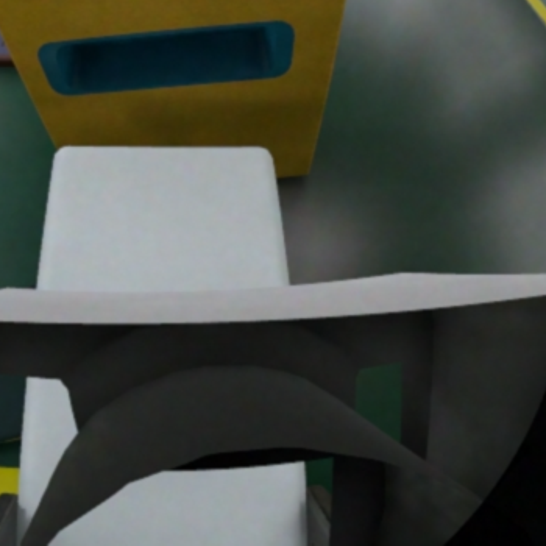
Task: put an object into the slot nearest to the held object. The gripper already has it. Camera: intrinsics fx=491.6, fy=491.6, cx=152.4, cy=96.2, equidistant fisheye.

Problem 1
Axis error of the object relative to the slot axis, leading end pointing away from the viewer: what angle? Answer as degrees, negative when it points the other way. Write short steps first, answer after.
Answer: Leading end at (163, 157)
50 mm back along its center line: (163, 305)
If it were straight, that would be at (165, 306)
The difference has a component of 0.5 px toward the viewer
At about 0.93 px/mm, that's 0.5 / 0.93 = 0.5 mm
Its tail end leans asin(0.5 / 50) = 1° that way, so its leading end points away from the viewer
Answer: 1
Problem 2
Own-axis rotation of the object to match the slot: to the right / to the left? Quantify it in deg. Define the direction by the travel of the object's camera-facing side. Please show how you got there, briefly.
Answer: Across its leading end, its midline runs from (62, 156) to (263, 157)
Matched to the slot, that would run from (64, 163) to (265, 150)
So it's rolled about 7° to the right
Answer: Left, 7°
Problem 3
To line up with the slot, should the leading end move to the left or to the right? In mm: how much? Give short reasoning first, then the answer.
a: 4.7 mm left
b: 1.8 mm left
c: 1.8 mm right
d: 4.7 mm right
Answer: Leading end at (163, 157), slot at (166, 60)
Gap along the axis ≈ 29.5 mm
Pushed straight in, it lands at (162, 89)
Its miss has a component of 5.0 px to the left
Scale that way ≈ 2.83 px/mm
Offset = 5.0 / 2.83 = 1.8 mm
Answer: c
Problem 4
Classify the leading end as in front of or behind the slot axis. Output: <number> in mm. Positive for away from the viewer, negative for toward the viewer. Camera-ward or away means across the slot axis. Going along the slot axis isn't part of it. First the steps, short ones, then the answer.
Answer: Leading end at (163, 157), slot at (166, 60)
Gap along the axis ≈ 29.5 mm
Pushed straight in, it lands at (162, 89)
Its miss has a component of 28.9 px away from the viewer
Scale that way ≈ 1.9 px/mm
Offset = 28.9 / 1.9 = 15.2 mm
Answer: 15.2
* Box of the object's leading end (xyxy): [58, 142, 268, 169]
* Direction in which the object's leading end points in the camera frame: [0.01, -0.76, 0.65]
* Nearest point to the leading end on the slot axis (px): (168, 130)
